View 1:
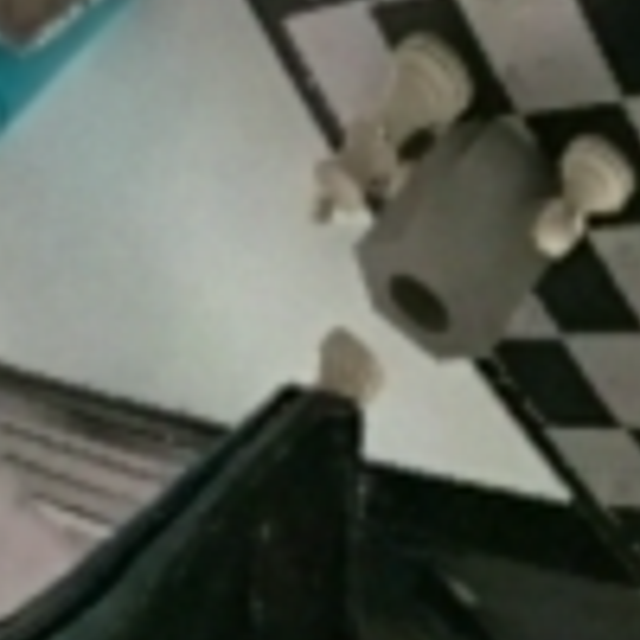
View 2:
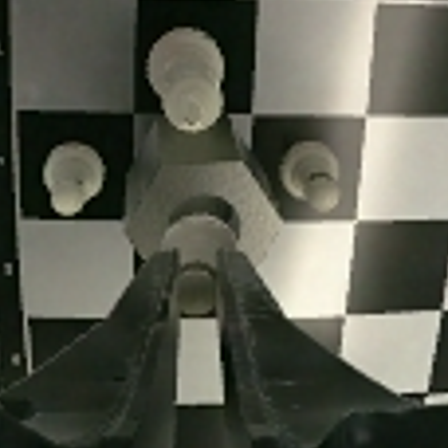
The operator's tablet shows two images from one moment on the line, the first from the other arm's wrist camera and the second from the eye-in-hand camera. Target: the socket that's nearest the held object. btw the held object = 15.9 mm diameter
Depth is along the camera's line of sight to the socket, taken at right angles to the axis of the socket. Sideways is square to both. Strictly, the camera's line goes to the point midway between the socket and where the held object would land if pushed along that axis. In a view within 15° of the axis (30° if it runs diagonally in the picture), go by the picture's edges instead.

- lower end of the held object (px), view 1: [359, 357]
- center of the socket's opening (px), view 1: [418, 304]
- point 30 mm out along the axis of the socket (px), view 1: [344, 415]
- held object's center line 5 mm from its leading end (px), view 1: [344, 375]
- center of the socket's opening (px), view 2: [204, 228]
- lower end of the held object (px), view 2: [200, 250]
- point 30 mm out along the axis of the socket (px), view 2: [215, 292]
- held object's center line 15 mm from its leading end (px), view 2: [196, 280]
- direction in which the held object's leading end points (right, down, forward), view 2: [0.00, -0.17, 0.98]
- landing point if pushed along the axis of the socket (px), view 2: [195, 215]
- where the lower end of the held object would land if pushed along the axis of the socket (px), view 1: [404, 291]

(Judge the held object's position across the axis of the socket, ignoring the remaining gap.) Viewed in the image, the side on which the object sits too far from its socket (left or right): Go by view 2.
Left

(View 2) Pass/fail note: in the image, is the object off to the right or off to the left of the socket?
Off to the left

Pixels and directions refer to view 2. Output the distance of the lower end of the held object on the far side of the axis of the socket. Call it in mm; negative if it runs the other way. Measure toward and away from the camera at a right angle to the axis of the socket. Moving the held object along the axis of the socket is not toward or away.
-3.6

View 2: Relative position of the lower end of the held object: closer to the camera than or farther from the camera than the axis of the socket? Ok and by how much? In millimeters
3.6 mm closer

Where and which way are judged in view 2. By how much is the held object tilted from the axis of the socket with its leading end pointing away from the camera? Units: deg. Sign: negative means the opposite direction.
5

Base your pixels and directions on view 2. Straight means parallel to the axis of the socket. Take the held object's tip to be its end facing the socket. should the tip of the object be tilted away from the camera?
no

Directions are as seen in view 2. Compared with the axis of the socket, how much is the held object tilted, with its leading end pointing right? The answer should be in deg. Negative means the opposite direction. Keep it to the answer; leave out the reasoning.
6

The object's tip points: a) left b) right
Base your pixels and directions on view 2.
b
